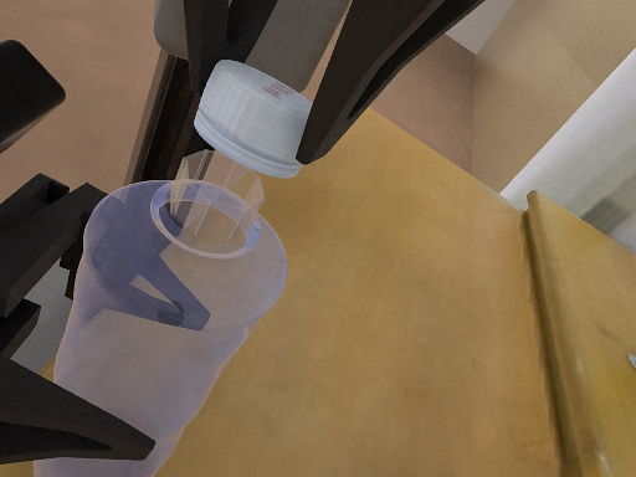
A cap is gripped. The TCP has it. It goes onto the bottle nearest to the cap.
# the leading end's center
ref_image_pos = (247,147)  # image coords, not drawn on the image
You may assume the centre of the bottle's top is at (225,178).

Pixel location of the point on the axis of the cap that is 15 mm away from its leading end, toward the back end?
(270,100)
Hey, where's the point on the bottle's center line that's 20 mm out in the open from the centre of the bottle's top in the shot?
(248,126)
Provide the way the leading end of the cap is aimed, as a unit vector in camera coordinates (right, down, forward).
[-0.49, 0.79, 0.38]
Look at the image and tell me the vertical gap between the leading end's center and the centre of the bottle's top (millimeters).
16.2 mm
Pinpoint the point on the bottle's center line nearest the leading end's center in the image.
(243,137)
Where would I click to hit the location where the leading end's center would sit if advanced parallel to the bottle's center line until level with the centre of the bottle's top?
(227,188)
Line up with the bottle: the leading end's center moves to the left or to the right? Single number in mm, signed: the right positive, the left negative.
-2.1
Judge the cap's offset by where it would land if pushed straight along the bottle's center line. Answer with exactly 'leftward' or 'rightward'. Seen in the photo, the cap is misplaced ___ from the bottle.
rightward
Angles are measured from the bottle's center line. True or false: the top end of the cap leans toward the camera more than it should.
False
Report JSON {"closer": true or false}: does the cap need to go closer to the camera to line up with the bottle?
{"closer": false}
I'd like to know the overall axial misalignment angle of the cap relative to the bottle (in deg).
14.2°
